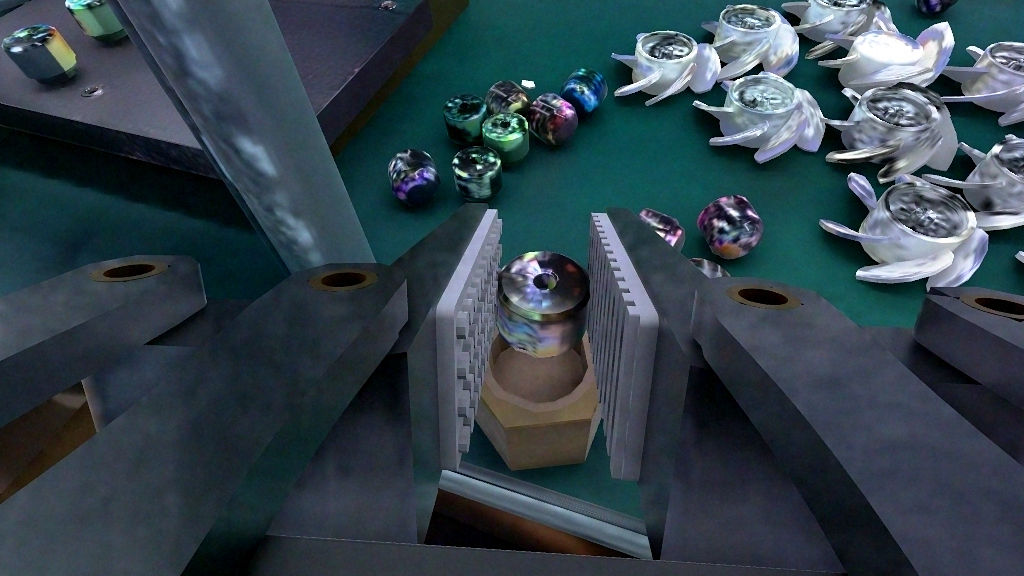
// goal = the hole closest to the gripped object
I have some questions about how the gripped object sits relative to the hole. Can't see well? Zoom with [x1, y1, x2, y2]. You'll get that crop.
[390, 200, 680, 490]
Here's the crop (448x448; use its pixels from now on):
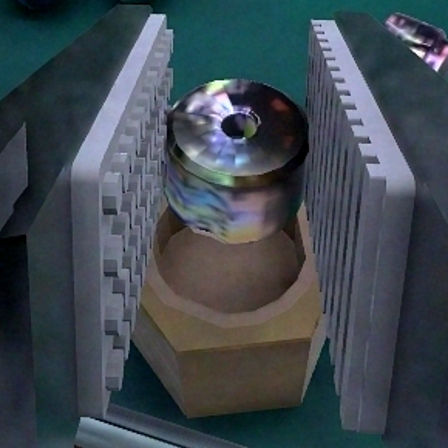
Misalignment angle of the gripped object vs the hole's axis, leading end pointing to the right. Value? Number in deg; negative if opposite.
-3.8
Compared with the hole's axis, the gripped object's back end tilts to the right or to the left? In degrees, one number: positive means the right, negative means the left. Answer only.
3.8
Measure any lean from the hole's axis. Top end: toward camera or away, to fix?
toward
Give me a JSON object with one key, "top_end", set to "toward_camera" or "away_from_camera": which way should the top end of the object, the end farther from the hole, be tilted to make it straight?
{"top_end": "toward_camera"}
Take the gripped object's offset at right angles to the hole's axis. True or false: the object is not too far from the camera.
True
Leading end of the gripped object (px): [231, 207]
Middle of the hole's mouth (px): [229, 242]
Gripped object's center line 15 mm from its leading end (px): [238, 134]
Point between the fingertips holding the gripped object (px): [238, 100]
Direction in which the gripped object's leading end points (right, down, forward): [-0.01, 0.68, 0.73]
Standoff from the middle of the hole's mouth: 19.6 mm
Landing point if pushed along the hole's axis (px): [233, 271]
